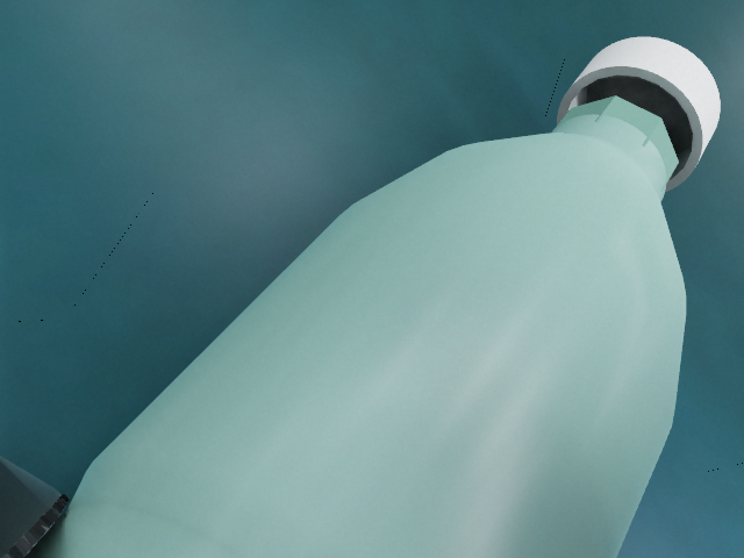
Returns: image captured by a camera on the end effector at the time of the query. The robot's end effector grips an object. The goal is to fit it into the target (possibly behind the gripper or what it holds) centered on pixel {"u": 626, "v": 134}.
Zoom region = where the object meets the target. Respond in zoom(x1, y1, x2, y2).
zoom(304, 0, 744, 440)
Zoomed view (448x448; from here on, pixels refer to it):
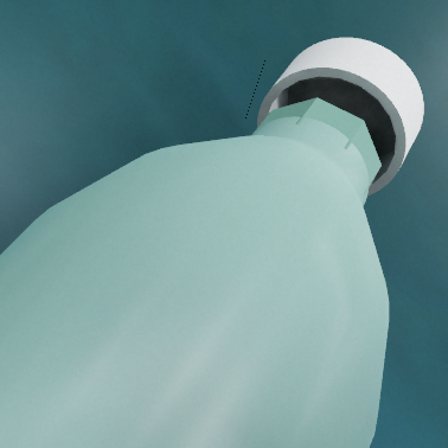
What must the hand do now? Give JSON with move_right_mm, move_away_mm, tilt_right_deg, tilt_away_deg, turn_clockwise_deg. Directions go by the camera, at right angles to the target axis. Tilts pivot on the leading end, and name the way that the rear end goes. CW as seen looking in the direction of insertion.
{"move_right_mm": 0.0, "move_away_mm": 0.5, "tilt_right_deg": 1, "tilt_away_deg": 1, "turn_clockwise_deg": 0}
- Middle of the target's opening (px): (328, 137)
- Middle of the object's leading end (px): (316, 156)
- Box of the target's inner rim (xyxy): [267, 76, 395, 193]
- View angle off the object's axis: 34°
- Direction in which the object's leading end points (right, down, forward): [0.51, -0.57, 0.65]
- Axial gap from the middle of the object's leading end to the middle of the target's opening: 8.3 mm
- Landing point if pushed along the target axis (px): (329, 135)
